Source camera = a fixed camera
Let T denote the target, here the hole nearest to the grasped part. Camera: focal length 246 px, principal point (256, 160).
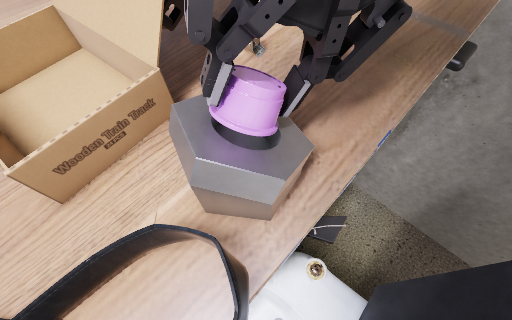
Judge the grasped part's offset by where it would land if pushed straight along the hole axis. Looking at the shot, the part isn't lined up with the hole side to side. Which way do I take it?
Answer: Right
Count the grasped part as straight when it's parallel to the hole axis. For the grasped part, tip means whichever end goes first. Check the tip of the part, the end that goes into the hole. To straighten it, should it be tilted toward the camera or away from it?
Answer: Away from it
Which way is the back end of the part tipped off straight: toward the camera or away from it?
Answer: The back end is tipped away from the camera.
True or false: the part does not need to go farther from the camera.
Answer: True
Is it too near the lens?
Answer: No
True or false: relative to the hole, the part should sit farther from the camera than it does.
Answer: False
